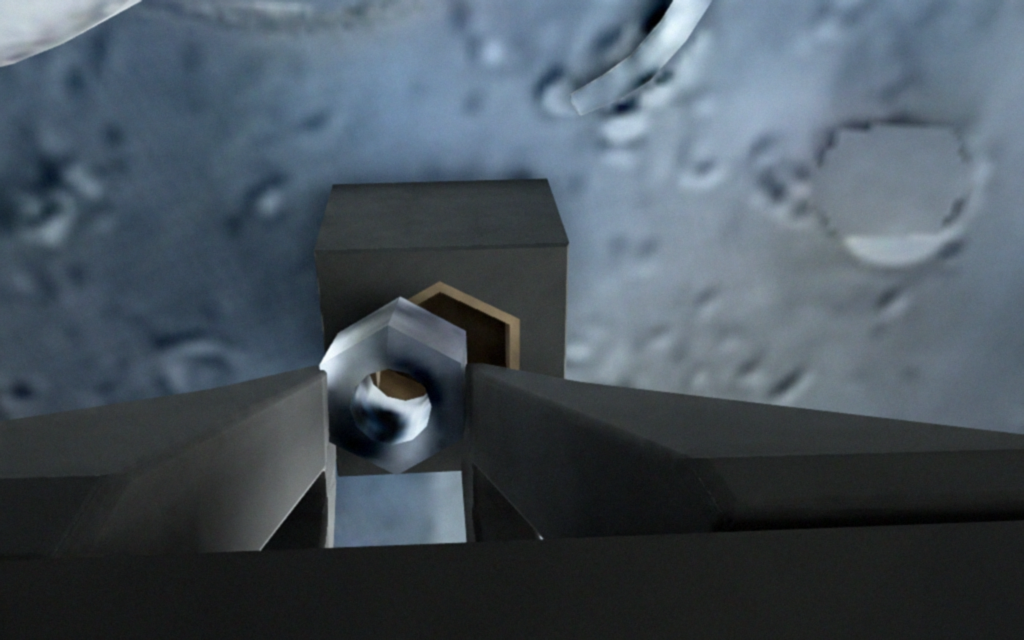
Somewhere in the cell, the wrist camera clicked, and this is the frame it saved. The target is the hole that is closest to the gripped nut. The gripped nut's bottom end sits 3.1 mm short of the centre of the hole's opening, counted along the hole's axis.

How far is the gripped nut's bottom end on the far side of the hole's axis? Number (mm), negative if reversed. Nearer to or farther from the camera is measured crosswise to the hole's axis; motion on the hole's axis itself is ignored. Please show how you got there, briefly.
Leading end at (403, 366), hole at (442, 361)
Gap along the axis ≈ 3.1 mm
Pushed straight in, it lands at (404, 354)
Its miss has a component of 6.7 px nearer to the camera
Scale that way ≈ 7.31 px/mm
Offset = 6.7 / 7.31 = 0.9 mm
=> -0.9

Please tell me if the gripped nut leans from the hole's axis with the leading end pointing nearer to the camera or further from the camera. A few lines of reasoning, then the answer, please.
Leading end at (403, 366)
10 mm back along its center line: (393, 398)
If it were straight, that would be at (401, 413)
The difference has a component of 13.3 px nearer to the camera
At about 7.99 px/mm, that's 13.3 / 7.99 = 1.7 mm
Its back end leans asin(1.7 / 10) = 10° that way, so its leading end points further from the camera
=> further

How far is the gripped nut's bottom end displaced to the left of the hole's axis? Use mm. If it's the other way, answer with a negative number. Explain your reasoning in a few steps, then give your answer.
Leading end at (403, 366), hole at (442, 361)
Gap along the axis ≈ 3.1 mm
Pushed straight in, it lands at (404, 354)
Its miss has a component of 38.6 px to the left
Scale that way ≈ 8.39 px/mm
Offset = 38.6 / 8.39 = 4.6 mm
=> 4.6

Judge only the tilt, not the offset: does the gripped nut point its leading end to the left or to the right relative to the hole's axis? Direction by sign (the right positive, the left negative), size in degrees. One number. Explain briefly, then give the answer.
Leading end at (403, 366)
10 mm back along its center line: (393, 398)
If it were straight, that would be at (401, 413)
The difference has a component of 8.1 px to the left
At about 9.44 px/mm, that's 8.1 / 9.44 = 0.9 mm
Its back end leans asin(0.9 / 10) = 5° that way, so its leading end points to the right
=> 5
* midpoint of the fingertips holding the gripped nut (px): (398, 417)
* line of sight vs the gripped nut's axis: 21 degrees
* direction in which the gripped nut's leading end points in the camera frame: [0.00, -0.29, 0.96]
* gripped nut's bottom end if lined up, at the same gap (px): (443, 374)
